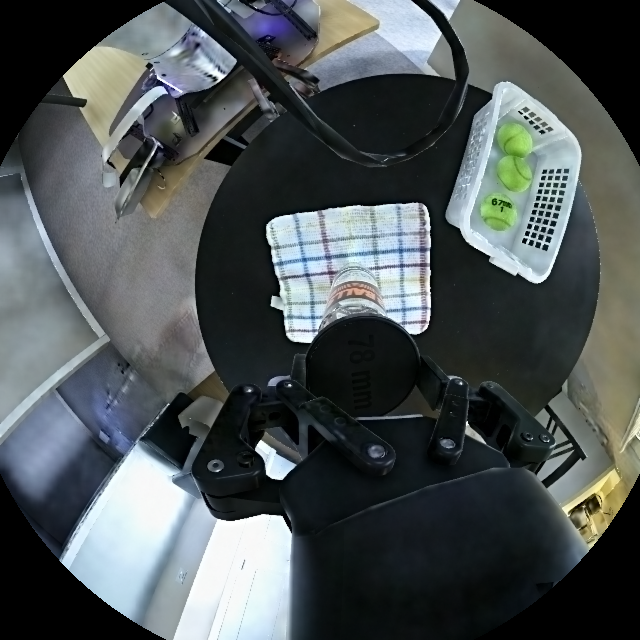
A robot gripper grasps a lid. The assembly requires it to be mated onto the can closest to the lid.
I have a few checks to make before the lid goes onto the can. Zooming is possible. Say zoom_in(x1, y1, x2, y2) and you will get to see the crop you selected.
zoom_in(240, 190, 490, 440)
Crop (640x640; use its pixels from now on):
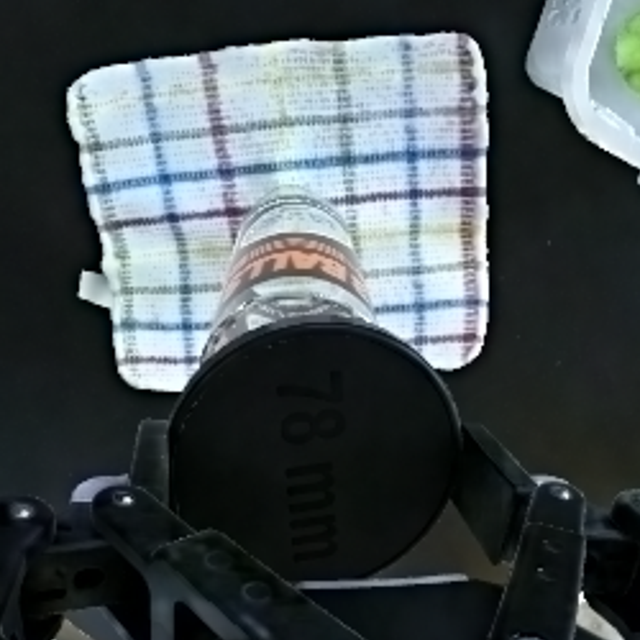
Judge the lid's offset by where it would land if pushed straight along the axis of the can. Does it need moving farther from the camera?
Yes.
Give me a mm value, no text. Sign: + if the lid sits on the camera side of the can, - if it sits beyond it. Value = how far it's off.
19
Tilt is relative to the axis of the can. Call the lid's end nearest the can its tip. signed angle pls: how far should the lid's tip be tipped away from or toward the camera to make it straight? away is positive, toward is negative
-9°
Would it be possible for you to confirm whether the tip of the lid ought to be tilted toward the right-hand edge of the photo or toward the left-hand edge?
It ought to be tilted toward the right-hand edge.
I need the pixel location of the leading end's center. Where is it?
[312, 458]
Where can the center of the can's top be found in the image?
[295, 384]
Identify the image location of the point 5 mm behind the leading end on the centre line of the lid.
[315, 467]
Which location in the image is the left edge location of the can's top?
[197, 387]
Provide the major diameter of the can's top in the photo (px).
196
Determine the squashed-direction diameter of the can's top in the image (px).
170
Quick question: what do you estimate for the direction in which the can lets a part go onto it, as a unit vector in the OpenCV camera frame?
[0.12, -0.42, 0.90]
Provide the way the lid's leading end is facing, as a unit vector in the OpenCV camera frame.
[-0.01, -0.26, 0.96]
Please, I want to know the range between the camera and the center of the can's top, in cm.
23.9 cm
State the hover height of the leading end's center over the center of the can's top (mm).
72
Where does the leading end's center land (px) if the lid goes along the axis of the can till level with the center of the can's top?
[306, 340]
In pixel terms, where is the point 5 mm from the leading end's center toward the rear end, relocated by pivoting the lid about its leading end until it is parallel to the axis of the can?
[312, 470]
